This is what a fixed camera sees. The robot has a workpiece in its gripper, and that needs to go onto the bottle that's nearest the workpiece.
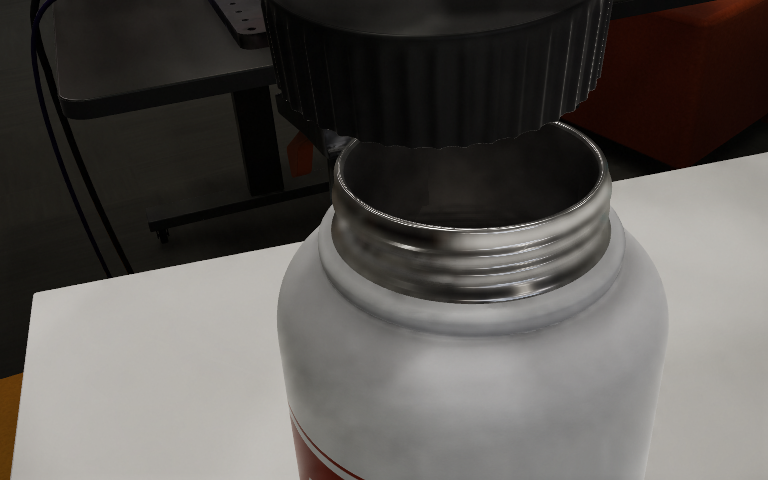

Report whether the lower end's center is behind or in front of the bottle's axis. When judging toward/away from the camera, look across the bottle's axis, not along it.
Behind
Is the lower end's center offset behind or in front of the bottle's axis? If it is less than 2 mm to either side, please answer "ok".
Behind
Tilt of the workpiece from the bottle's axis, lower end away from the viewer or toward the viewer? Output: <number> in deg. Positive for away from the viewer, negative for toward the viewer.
7
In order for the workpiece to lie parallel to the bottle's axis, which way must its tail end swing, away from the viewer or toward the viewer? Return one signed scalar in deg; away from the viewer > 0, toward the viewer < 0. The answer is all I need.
7
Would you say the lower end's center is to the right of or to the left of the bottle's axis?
Left
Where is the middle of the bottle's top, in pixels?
(469, 159)
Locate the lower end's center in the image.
(436, 61)
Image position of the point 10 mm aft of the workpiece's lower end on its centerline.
(435, 16)
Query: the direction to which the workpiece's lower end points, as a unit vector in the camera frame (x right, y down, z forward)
[0.06, 0.77, 0.64]
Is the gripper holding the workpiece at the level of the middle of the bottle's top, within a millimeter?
No
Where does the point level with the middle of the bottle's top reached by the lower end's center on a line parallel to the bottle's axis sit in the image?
(437, 137)
